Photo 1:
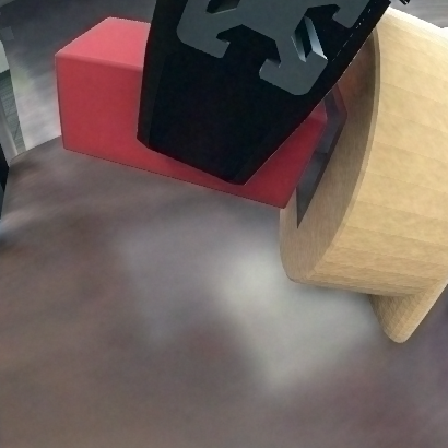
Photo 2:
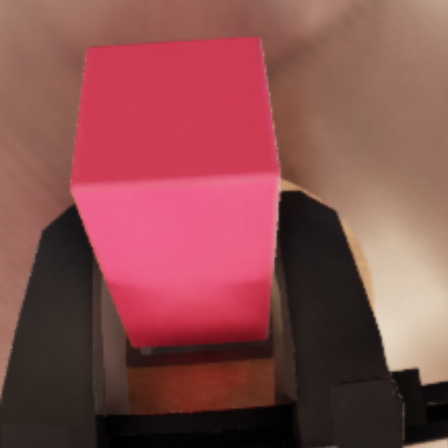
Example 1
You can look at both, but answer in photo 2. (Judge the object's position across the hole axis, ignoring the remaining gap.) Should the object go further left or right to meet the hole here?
right

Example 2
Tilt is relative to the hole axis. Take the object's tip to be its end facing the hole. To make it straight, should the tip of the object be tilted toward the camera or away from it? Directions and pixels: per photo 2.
The tip should be tilted 5° toward the camera.

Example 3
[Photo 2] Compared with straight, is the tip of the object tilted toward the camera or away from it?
The tip is tilted 5° away from the camera.

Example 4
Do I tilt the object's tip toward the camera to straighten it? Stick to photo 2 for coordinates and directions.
Yes.
